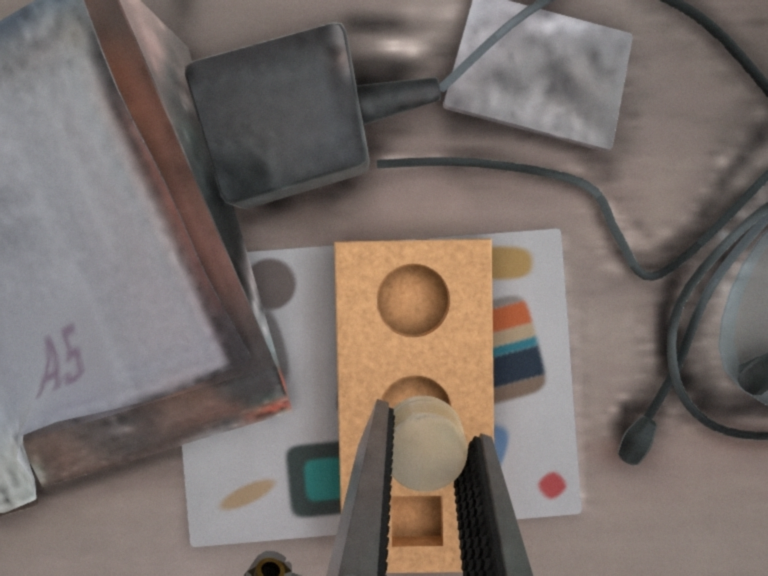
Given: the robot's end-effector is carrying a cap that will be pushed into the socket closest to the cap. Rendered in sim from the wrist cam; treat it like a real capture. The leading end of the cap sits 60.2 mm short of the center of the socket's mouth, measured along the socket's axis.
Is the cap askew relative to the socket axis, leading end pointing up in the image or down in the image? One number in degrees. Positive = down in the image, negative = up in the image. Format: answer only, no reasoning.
-7
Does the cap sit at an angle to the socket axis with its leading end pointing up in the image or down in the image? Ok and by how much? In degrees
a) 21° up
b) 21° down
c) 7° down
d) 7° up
d
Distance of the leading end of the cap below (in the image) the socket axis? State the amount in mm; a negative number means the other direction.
-7.7
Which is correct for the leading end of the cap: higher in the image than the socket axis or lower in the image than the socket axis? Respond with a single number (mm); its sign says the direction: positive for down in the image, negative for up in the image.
-7.7
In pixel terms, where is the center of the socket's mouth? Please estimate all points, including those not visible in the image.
[415, 411]
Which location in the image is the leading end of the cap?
[421, 433]
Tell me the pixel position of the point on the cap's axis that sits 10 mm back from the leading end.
[424, 445]
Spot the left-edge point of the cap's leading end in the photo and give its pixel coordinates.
[381, 434]
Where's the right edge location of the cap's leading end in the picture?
[462, 433]
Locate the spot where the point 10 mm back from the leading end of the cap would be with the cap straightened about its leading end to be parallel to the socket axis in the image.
[423, 442]
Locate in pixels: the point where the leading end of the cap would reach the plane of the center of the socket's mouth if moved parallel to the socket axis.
[415, 395]
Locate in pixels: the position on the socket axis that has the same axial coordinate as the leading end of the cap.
[421, 454]
